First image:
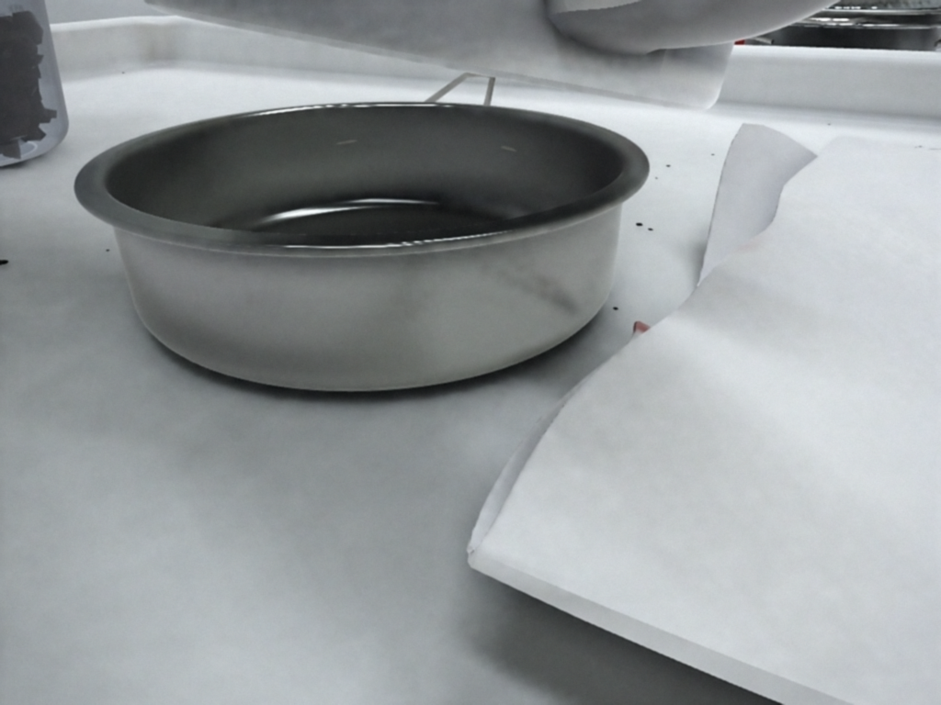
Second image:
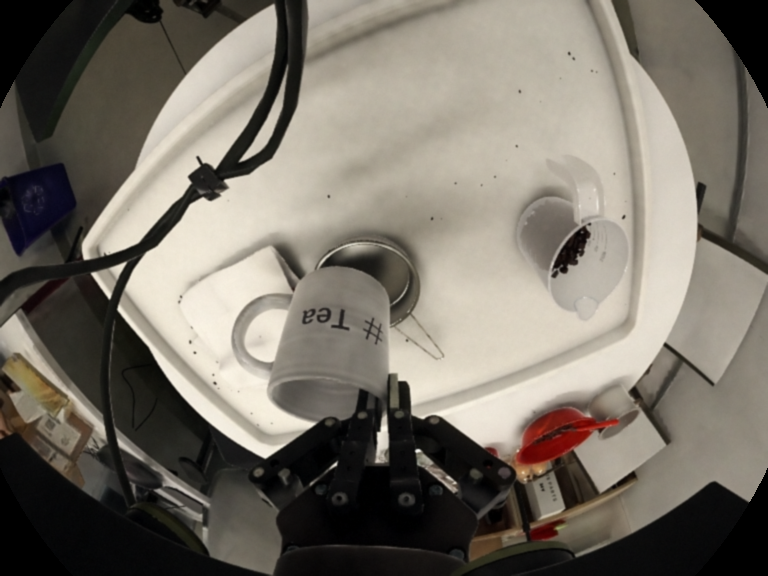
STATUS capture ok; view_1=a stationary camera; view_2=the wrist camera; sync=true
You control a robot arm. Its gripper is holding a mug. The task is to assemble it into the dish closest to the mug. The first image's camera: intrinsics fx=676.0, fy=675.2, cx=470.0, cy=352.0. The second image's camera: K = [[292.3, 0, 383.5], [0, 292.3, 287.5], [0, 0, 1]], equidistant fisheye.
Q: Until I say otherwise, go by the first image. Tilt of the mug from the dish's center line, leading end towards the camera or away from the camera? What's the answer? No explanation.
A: towards
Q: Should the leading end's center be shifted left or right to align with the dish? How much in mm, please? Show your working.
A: Leading end at [439, 62], dish at [374, 147]
Gap along the axis ≈ 16.2 mm
Pushed straight in, it lands at [441, 169]
Its miss has a component of 65.7 px right
Scale that way ≈ 5.8 px/mm
Offset = 65.7 / 5.8 = 11.3 mm
=> left, 11.3 mm
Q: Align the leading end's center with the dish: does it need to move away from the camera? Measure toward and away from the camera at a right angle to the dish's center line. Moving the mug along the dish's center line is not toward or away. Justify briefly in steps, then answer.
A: The first image: leading end at [439, 62], dish at [374, 147]
The second image: leading end at [341, 302], dish at [365, 291]
Let g be the gap along the axis, d the offset away from the first image's camera, and s the offset to the right in the first image
s ≈ 11.3 mm
In the first image it looks 12.1 mm out along the axis: 0.97 g + 0.22 d - 0.01 s = 12.1
In the second image it looks -19.6 mm across the axis (right is positive): 0.89 d - 0.46 s = -19.6
Solving: g = 16.3 mm, d = -16.2 mm
=> yes
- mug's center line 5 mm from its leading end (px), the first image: [444, 26]
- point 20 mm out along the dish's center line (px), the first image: [365, 26]
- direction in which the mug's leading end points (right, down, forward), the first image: [-0.17, 0.90, 0.39]
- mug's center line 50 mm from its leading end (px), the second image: [334, 351]
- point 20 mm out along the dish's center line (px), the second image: [364, 304]
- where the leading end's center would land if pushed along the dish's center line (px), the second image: [343, 291]
